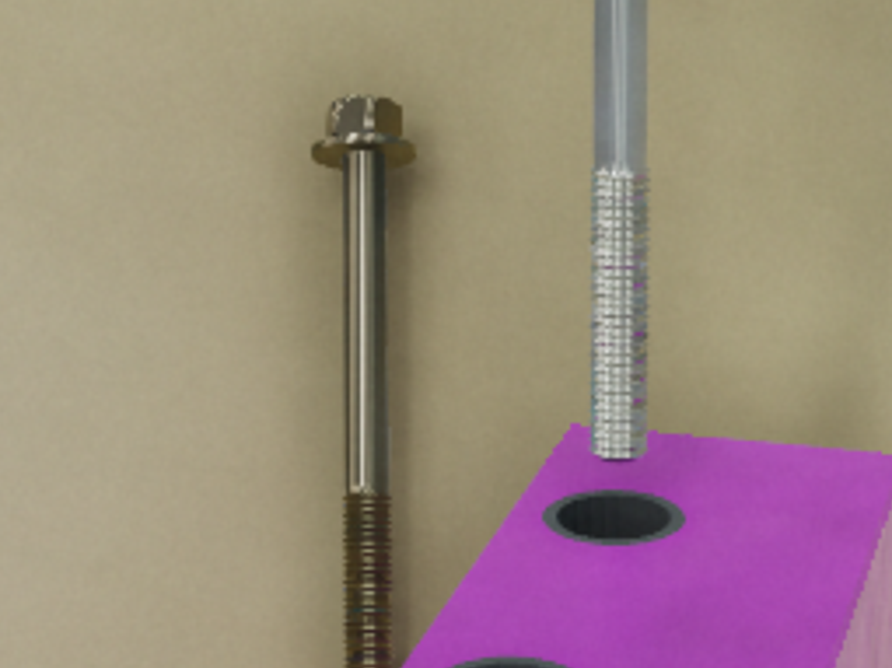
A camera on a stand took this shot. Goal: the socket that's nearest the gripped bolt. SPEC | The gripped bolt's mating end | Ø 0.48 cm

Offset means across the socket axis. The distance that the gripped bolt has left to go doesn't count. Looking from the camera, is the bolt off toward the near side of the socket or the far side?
Far side
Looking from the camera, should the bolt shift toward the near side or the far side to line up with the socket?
Near side
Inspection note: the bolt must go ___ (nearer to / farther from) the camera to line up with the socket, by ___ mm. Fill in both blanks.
Nearer to, 3.6 mm
